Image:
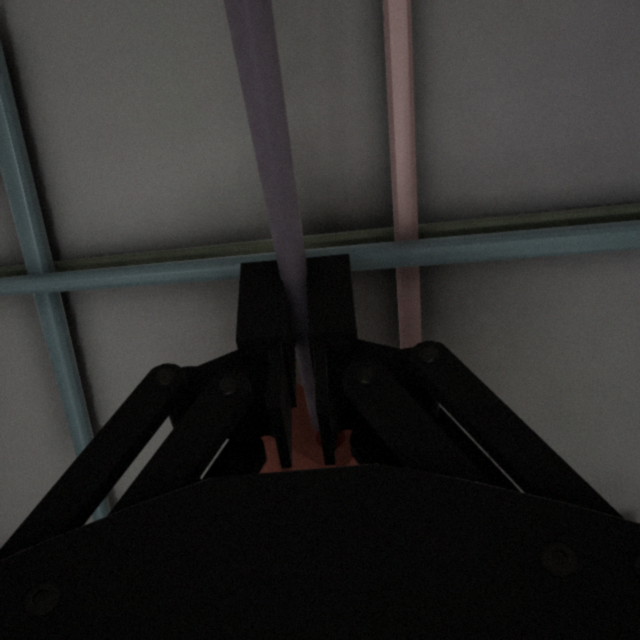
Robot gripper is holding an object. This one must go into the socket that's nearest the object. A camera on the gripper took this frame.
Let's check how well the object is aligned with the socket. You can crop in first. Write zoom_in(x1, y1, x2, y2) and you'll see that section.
zoom_in(270, 340, 400, 470)
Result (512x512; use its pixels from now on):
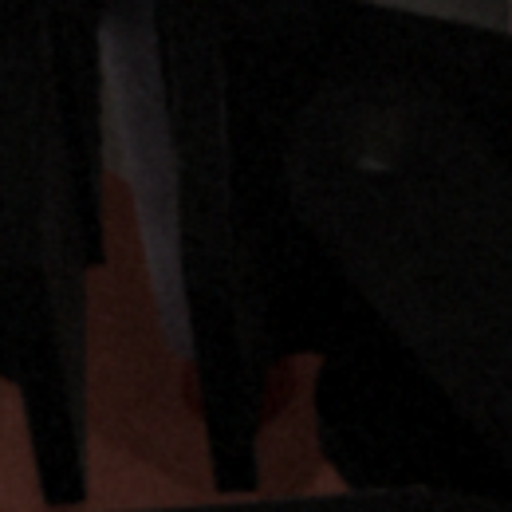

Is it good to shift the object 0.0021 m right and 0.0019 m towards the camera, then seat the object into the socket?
Not yet. Tilt the object's tail end 4 degrees towards the camera, pivoting on its leading end. Then make that move, and push it straight in.

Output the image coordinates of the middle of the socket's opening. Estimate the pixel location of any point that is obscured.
[238, 380]

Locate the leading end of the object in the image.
[196, 342]

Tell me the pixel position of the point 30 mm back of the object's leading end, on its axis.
[141, 17]

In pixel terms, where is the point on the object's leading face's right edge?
[227, 338]

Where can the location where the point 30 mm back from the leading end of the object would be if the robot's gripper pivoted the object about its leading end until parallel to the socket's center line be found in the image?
[151, 50]

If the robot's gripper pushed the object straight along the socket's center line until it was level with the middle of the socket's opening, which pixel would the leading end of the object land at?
[197, 355]

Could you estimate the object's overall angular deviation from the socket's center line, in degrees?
4 degrees
